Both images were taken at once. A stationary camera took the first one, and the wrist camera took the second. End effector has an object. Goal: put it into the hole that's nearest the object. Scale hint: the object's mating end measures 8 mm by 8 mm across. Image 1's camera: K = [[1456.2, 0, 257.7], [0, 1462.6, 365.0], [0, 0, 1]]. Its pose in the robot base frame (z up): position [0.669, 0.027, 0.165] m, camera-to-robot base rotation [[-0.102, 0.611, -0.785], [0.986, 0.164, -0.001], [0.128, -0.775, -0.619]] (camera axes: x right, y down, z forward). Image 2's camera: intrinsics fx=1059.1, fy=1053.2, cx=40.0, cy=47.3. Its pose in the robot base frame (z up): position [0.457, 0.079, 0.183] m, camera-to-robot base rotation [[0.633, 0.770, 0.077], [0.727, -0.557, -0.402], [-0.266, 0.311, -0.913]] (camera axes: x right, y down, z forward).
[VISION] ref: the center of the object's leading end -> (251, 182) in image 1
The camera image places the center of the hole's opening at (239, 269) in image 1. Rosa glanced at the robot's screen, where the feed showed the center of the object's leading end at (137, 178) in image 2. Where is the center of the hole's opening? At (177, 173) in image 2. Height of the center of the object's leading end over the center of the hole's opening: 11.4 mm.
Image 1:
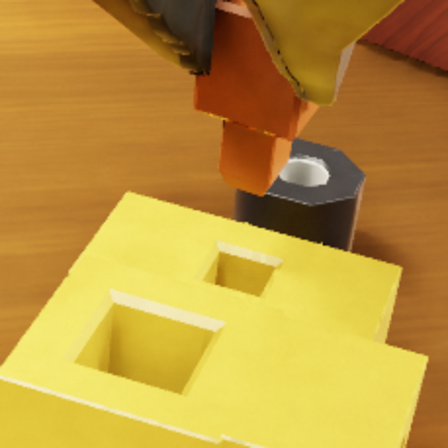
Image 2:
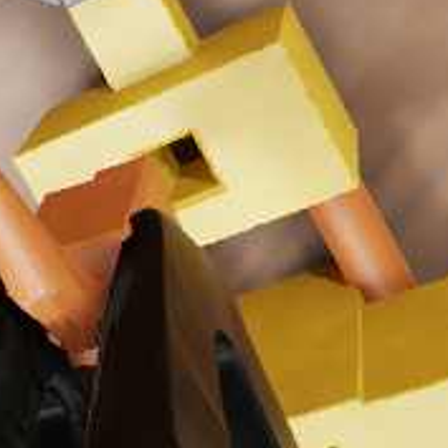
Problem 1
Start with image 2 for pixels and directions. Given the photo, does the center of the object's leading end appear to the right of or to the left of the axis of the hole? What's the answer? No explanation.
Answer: left
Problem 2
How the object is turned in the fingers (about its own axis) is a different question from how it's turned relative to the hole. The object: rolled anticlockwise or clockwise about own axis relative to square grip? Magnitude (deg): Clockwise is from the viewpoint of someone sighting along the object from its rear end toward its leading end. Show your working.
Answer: Across its leading end, its midline runs from (114, 185) to (160, 171)
Square in the fingers, that would run from (115, 186) to (159, 169)
So it's rolled about 4° clockwise
Final answer: 4° clockwise
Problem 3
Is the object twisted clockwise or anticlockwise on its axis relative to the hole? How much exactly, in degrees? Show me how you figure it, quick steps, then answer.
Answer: Across its leading end, its midline runs from (114, 185) to (160, 171)
Matched to the hole, that would run from (115, 187) to (159, 169)
So it's rolled about 5° clockwise
Final answer: 5° clockwise
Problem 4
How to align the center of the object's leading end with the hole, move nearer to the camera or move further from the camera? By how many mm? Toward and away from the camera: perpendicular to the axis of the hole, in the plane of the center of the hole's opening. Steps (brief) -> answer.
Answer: Image 2: leading end at (137, 178), hole at (177, 173)
Image 1: leading end at (251, 182), hole at (239, 269)
Let g be the gap along the axis, d the offset away from image 2's camera, and s the offset to the right in image 2
s ≈ -4.9 mm
In image 2 it looks 2.5 mm out along the axis: 0.44 g + 0.9 d + 0.03 s = 2.5
In image 1 it looks 12.5 mm out along the axis: 0.82 g - 0.29 d - 0.49 s = 12.5
Solving: g = 11.4 mm, d = -2.6 mm
Final answer: 2.6 mm further
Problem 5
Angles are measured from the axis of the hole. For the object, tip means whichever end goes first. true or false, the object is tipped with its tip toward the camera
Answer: true
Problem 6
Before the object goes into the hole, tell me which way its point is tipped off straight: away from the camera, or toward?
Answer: Toward
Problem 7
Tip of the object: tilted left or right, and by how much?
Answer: Left by 2°
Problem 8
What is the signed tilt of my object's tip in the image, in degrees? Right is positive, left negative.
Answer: -2°
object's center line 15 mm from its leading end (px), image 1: (263, 90)
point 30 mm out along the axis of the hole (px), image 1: (267, 83)
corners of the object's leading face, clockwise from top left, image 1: (238, 163), (281, 177), (264, 201), (220, 186)
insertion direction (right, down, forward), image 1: [-0.13, 0.77, 0.62]
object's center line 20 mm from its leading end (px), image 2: (110, 257)
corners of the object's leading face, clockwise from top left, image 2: (104, 164), (150, 149), (170, 192), (124, 206)
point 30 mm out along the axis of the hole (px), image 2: (140, 278)
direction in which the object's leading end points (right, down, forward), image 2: [0.24, -0.35, 0.90]
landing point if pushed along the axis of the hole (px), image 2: (151, 145)
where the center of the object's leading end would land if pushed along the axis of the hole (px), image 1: (241, 247)
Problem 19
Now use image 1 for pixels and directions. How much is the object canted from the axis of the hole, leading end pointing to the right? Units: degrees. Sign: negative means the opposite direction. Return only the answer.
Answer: 1
